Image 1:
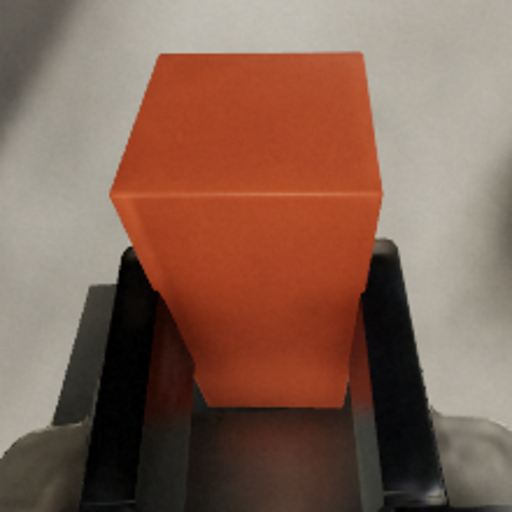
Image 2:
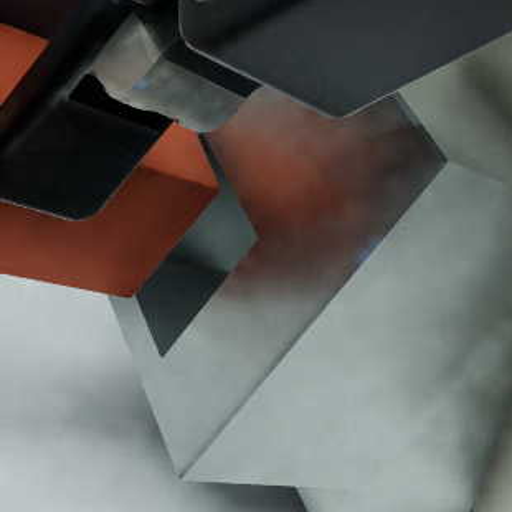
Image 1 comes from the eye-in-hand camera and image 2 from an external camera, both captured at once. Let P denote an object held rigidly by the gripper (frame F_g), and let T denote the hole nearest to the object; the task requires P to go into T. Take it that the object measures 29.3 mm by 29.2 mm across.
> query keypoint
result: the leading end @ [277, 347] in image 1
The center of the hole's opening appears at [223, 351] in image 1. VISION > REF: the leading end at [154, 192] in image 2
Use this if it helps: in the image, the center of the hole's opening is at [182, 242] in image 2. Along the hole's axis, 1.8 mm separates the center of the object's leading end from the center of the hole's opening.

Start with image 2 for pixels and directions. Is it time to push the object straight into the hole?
No. Turn the object 3° anticlockwise, as seen from its tail end. Shift the object 7.6 mm toward the bottom of the picture and 10.3 mm nearer to the camera. Then guide it straight in.
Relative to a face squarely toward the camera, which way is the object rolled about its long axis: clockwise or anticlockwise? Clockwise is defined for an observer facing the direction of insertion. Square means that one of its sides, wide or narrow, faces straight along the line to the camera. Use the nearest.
clockwise
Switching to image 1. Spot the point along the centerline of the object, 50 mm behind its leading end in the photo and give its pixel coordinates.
[260, 173]
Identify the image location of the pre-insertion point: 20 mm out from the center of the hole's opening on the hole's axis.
[208, 302]
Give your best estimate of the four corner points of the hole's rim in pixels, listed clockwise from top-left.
[167, 301], [285, 296], [288, 409], [150, 415]
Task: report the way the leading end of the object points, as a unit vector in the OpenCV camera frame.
[0.02, 0.56, 0.83]
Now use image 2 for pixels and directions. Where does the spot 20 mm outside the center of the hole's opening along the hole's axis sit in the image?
[83, 217]
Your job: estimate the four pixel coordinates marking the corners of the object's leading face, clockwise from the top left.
[177, 87], [223, 190], [130, 300], [93, 193]
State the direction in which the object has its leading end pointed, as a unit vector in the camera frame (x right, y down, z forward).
[0.59, 0.25, 0.77]
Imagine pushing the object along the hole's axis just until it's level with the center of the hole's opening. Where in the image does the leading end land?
[162, 194]
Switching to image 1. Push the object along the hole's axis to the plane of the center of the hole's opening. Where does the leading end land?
[277, 351]
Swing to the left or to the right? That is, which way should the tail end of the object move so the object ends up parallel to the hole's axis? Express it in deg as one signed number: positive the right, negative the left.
0
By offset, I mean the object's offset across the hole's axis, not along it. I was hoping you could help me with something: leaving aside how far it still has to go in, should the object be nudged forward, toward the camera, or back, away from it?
back
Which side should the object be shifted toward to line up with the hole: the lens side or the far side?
the far side
